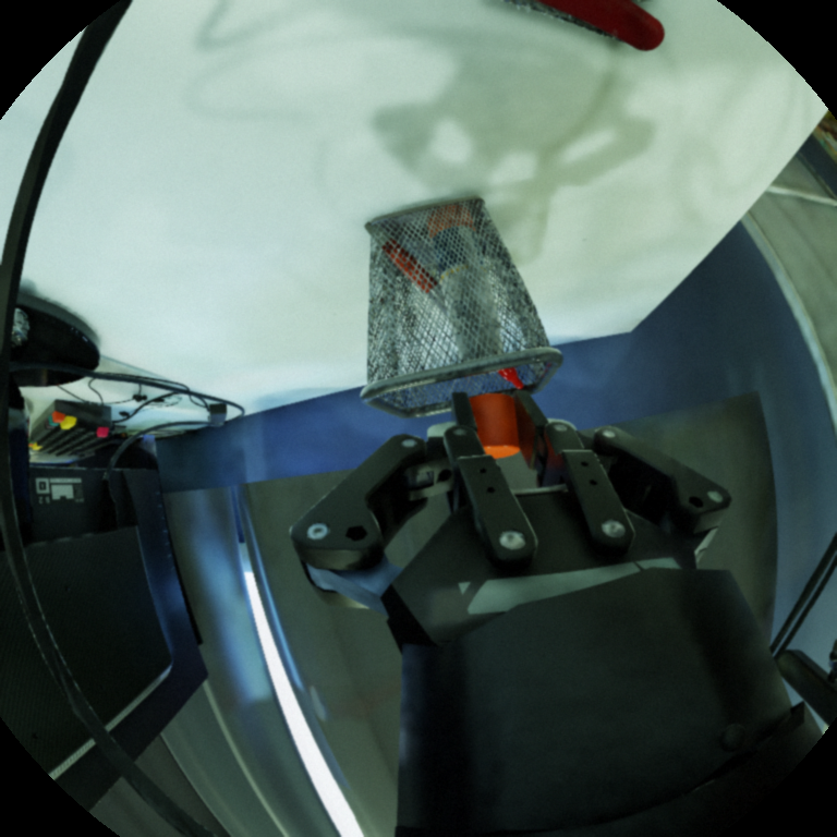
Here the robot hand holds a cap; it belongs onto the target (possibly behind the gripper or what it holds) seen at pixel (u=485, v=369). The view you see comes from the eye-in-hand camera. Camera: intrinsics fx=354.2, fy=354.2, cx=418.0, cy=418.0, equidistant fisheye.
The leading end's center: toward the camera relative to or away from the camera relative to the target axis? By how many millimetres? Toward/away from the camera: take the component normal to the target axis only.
Can't tell exactly from this view: somewhere between 13.0 mm toward and 2.0 mm toward. A closer look or another angle would help.
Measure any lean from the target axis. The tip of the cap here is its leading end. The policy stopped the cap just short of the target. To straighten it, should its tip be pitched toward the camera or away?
Its tip should be pitched toward the camera.
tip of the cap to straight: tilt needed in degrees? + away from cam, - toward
-13°
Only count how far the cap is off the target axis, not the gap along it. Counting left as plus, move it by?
-2.1 mm
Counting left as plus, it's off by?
2.1 mm
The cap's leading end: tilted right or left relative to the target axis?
right
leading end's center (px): x=487, y=403
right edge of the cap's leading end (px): x=515, y=400
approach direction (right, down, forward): [-0.17, -0.98, 0.12]
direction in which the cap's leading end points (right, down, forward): [-0.03, -0.95, 0.32]
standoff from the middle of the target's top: 17.9 mm
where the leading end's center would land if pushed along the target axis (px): x=480, y=369
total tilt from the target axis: 14°
